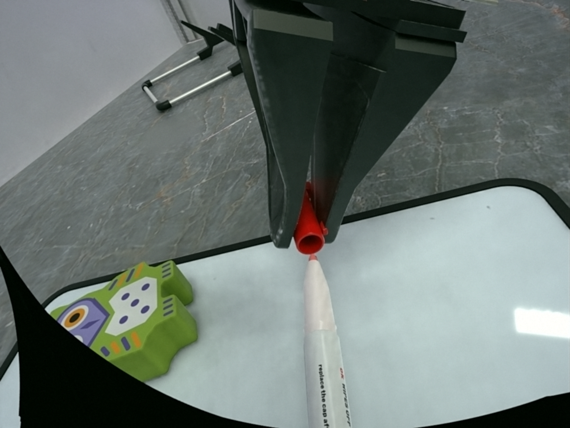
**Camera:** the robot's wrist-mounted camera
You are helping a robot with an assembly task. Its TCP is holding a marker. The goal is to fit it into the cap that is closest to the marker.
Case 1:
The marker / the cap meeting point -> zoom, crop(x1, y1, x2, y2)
crop(240, 170, 370, 300)
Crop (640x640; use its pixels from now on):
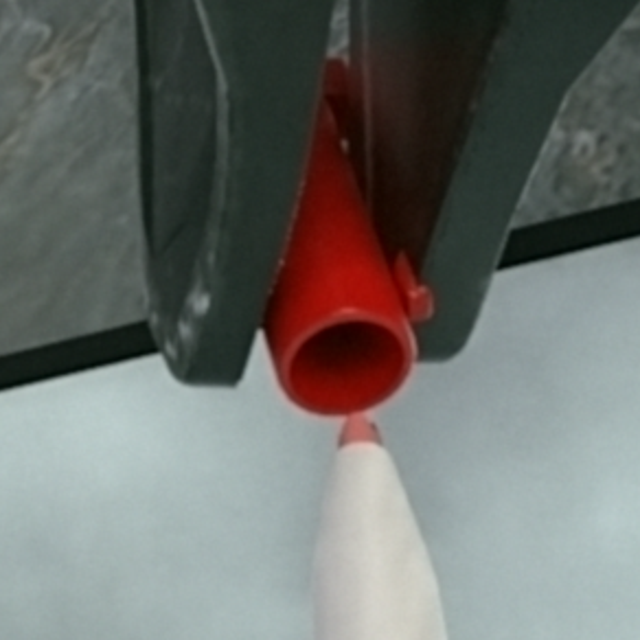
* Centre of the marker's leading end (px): (357, 417)
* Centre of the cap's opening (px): (346, 365)
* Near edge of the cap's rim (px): (332, 323)
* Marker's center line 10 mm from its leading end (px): (368, 527)
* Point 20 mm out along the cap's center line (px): (413, 565)
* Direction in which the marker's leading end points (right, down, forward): [-0.02, -0.64, 0.77]
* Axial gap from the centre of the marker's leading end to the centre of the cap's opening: 7.4 mm
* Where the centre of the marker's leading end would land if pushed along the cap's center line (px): (334, 349)
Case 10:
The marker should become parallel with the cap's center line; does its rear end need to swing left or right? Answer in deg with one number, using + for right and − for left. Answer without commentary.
9
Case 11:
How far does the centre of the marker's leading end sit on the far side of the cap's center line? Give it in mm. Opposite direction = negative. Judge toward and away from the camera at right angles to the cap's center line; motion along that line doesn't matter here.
-2.0
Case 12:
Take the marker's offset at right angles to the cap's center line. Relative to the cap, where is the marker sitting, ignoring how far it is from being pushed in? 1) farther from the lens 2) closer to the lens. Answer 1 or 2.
2
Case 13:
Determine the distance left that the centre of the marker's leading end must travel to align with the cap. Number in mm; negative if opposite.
-0.5
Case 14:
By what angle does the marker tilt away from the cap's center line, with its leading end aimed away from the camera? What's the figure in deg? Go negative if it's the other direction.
-1
